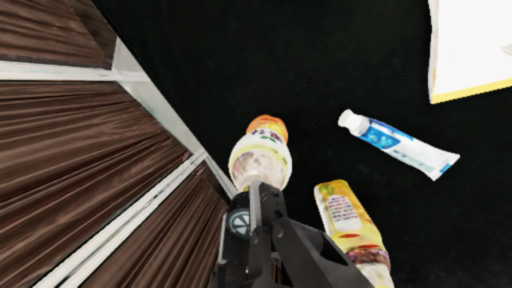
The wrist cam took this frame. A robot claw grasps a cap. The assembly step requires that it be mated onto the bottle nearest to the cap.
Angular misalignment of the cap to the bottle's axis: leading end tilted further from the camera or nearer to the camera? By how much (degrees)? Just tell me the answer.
nearer, 8.9°
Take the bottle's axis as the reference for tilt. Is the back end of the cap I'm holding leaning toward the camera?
No.
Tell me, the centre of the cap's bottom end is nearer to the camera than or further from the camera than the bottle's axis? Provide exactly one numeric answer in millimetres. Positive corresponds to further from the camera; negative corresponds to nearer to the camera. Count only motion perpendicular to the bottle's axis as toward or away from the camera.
+2
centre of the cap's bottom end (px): (251, 207)
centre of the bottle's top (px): (253, 196)
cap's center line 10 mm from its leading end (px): (249, 218)
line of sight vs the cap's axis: 46.5°
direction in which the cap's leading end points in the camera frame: [0.14, -0.45, 0.88]
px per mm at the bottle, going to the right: 1.3
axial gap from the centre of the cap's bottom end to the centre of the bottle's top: 11 mm
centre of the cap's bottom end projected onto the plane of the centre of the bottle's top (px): (253, 199)
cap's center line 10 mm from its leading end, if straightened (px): (249, 216)
